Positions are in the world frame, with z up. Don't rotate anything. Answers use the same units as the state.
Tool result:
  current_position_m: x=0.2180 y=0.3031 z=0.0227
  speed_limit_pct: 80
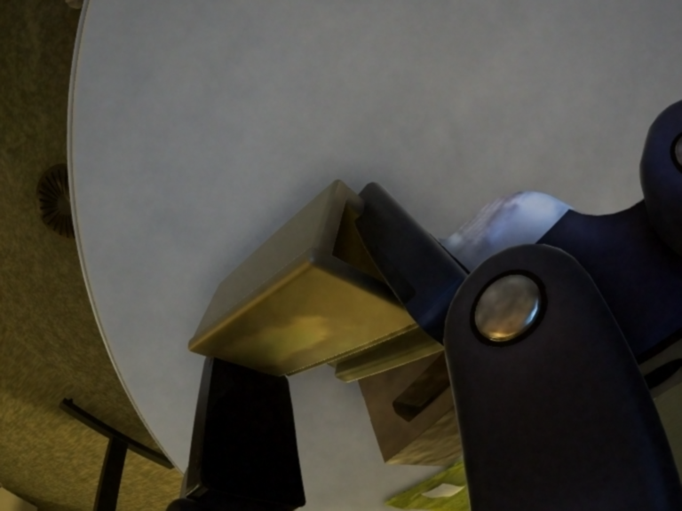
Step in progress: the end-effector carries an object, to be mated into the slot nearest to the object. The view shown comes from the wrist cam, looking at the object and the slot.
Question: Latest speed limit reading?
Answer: 80%
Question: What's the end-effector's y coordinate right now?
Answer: 0.3031
